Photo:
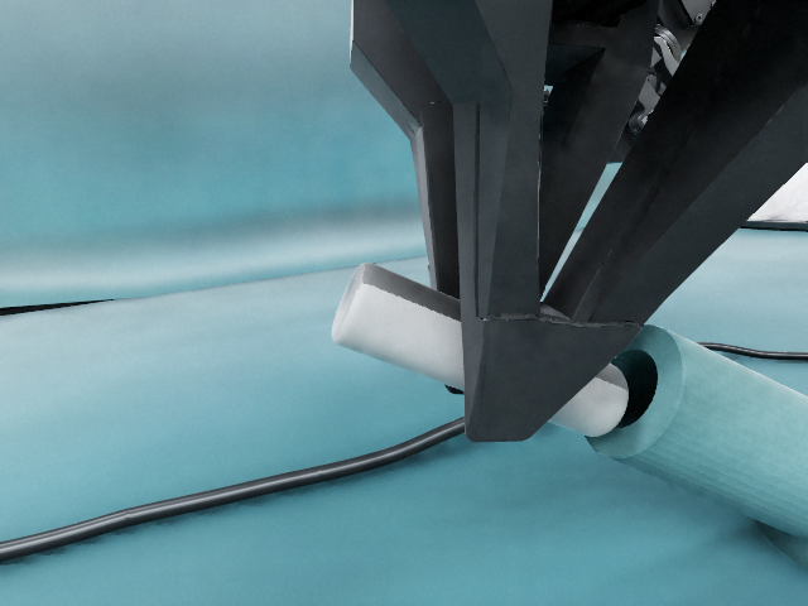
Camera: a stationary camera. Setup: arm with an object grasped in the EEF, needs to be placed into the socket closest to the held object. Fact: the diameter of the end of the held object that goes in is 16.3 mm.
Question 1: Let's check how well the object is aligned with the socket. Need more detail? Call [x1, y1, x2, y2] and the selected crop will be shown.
[350, 180, 740, 570]
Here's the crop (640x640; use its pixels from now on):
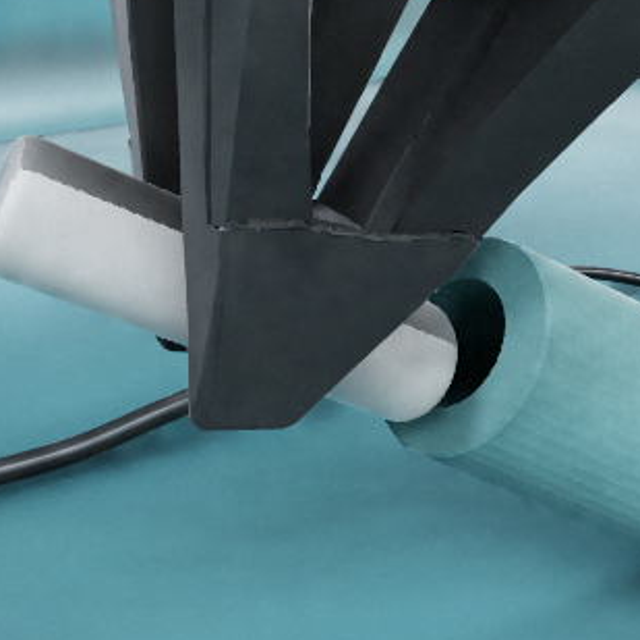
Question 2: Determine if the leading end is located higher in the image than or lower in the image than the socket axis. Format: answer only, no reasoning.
Lower
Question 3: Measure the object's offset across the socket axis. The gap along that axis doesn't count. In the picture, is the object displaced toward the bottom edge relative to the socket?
Yes
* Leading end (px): (415, 363)
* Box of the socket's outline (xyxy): [404, 278, 505, 407]
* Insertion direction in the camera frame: [0.90, 0.40, 0.15]
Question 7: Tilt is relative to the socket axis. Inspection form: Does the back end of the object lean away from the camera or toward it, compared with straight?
The back end leans 6° toward the camera.
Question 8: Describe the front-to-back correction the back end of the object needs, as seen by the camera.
Leaning away from the camera
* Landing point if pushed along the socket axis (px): (434, 371)
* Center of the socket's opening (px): (450, 341)
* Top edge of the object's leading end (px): (438, 306)
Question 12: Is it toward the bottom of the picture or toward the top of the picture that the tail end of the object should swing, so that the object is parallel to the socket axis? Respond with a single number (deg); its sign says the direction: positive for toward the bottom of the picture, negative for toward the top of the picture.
-2
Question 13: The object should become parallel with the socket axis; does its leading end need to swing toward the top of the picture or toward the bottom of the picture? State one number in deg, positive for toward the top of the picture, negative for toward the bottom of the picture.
-2
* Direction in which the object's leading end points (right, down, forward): [0.90, 0.37, 0.24]
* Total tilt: 6°
